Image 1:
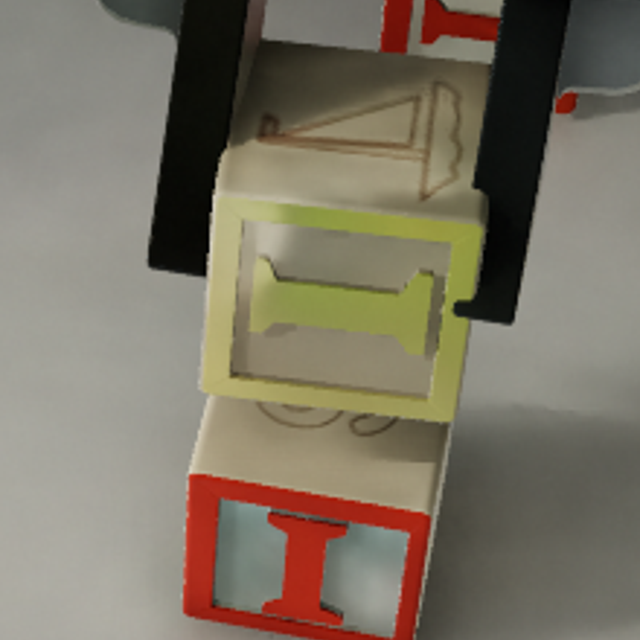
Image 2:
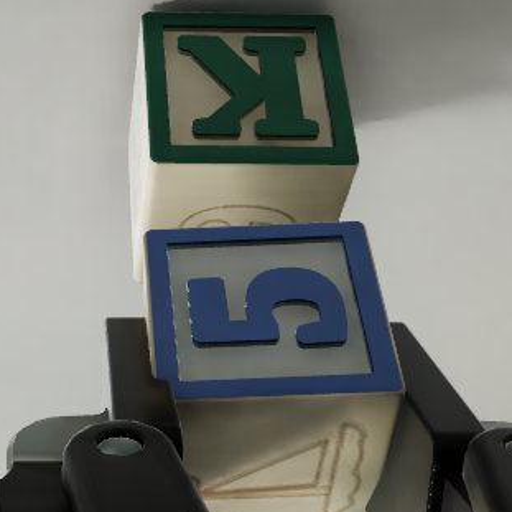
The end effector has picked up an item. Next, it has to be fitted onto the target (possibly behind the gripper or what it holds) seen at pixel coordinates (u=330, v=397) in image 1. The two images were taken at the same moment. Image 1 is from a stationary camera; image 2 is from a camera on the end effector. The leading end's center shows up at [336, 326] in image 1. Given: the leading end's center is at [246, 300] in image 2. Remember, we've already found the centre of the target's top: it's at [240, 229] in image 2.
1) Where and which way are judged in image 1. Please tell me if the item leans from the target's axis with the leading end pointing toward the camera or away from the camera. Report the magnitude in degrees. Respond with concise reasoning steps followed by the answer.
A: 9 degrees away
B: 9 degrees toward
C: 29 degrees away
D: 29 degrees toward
If it were straight, the item would be seen about 42° from end-on
It's seen about 51° from end-on
Its back end leans 51 - 42 = 9° away from the camera, so its leading end points toward the camera
So: B
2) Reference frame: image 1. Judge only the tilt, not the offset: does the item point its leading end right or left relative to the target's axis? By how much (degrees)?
left, 1 degree
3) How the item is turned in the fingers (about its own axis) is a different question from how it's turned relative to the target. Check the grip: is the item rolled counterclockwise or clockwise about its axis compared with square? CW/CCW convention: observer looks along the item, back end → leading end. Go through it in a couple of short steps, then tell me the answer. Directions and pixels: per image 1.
Across its leading end, its midline runs from [212, 311] to [462, 340]
Square in the fingers, that would run from [213, 305] to [461, 346]
So it's rolled about 4° counterclockwise
So: counterclockwise
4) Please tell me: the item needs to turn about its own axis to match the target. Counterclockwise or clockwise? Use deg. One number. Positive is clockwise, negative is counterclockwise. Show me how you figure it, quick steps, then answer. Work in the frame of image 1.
Across its leading end, its midline runs from [212, 311] to [462, 340]
Matched to the target, that would run from [213, 305] to [461, 346]
So it's rolled about 4° counterclockwise
So: 4
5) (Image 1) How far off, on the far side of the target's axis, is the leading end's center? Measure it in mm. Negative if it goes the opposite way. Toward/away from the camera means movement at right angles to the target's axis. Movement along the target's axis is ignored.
0.3
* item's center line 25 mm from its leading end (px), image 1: [356, 155]
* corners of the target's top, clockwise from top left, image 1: [234, 285], [469, 324], [434, 517], [186, 473]
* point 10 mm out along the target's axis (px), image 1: [336, 343]
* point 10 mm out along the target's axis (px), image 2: [246, 285]
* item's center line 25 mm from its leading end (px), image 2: [267, 444]
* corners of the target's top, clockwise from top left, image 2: [148, 161], [362, 163], [319, 287], [133, 286]
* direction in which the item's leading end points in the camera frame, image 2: [-0.01, -0.74, 0.68]
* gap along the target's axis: 12.8 mm
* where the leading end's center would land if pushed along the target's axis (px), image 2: [239, 228]
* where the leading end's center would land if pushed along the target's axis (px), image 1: [329, 395]
